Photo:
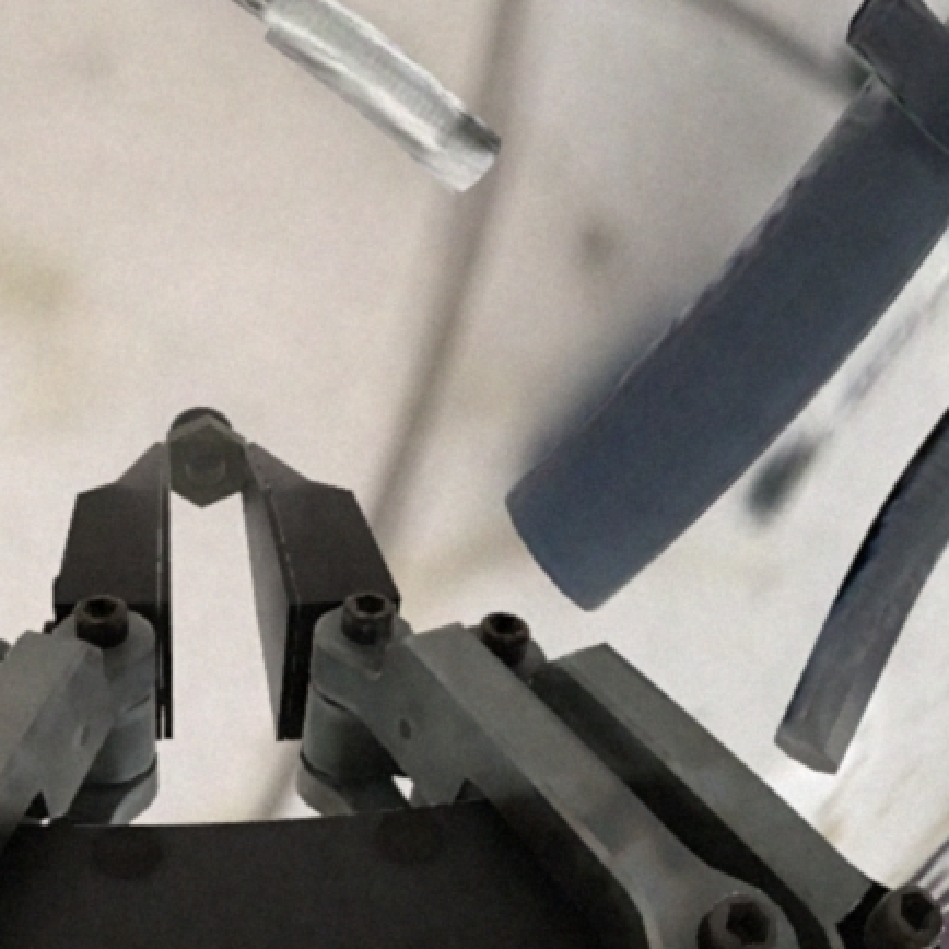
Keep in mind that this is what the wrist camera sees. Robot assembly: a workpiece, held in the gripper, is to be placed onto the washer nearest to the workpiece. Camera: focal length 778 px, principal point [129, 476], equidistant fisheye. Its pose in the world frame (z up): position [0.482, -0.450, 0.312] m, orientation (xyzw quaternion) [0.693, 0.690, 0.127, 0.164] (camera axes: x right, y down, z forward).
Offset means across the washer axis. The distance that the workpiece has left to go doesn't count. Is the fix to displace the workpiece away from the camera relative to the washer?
Yes
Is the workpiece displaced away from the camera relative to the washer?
No
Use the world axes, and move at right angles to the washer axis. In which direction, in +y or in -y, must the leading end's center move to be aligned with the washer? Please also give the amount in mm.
0.1 mm -y
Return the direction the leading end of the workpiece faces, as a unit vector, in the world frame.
[-0.03, -0.01, -1.00]
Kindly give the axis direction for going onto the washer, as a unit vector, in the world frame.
[0.00, 0.00, -1.00]
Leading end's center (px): [203, 454]
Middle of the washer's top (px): [201, 443]
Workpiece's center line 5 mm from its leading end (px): [205, 466]
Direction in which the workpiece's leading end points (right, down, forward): [0.04, -0.43, 0.90]
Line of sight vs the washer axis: 21 degrees
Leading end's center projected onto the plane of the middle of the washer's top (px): [202, 435]
